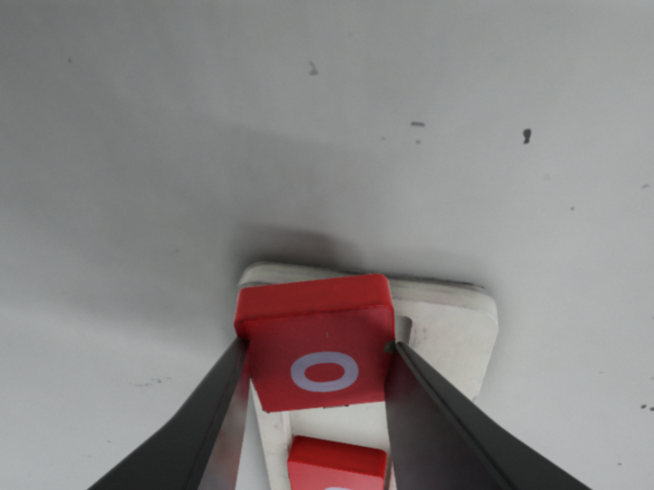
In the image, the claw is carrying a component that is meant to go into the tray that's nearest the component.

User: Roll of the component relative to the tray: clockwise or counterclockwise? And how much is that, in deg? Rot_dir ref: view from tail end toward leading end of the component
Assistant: Counterclockwise, 6 degrees
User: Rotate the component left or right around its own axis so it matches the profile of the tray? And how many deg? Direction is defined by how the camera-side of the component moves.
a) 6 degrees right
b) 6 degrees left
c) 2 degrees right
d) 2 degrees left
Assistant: a
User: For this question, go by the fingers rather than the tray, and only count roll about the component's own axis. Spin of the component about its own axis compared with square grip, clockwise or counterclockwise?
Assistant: Counterclockwise
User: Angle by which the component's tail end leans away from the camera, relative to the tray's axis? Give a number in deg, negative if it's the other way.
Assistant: -3
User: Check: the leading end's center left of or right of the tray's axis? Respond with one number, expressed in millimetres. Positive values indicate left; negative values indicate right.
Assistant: 8.1
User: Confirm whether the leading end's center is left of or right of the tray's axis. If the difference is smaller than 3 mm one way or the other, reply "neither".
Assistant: Left
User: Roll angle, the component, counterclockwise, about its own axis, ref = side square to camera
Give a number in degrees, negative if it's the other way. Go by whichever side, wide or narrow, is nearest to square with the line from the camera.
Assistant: 6
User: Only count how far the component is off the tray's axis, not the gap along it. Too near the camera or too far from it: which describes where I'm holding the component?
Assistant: Too near the camera.
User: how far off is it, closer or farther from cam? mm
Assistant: closer, 30.9 mm
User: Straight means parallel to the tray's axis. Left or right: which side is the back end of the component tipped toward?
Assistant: Right
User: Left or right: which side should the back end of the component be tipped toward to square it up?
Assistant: Left
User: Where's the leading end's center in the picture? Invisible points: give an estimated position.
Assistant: (321, 331)
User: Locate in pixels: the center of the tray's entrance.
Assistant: (338, 396)
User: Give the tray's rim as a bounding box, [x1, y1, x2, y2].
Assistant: [267, 298, 414, 469]
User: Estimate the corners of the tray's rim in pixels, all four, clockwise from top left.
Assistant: (267, 298), (414, 317), (392, 469), (287, 450)
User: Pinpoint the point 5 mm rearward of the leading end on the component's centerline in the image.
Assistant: (321, 348)
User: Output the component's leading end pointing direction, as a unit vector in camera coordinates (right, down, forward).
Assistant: [-0.04, -0.63, 0.78]
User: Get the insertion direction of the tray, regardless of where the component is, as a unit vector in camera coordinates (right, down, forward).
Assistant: [0.19, -0.63, 0.76]
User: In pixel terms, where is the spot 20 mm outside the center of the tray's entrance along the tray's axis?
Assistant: (324, 465)
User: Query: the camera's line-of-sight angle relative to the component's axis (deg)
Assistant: 48 degrees
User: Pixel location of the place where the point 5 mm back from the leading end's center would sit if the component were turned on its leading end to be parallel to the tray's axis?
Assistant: (316, 348)
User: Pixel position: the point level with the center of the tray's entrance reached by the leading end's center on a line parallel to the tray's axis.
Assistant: (325, 314)
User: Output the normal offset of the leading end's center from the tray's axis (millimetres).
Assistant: 31.9 mm
